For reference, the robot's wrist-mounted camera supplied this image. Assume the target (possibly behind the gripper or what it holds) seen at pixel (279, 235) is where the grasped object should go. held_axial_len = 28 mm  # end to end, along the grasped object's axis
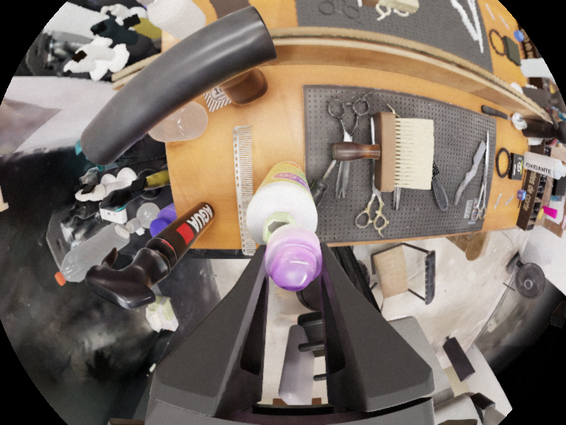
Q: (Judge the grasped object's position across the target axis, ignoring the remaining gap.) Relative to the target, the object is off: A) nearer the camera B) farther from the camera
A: A
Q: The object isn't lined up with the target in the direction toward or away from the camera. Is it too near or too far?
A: Too near
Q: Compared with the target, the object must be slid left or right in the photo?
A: Left
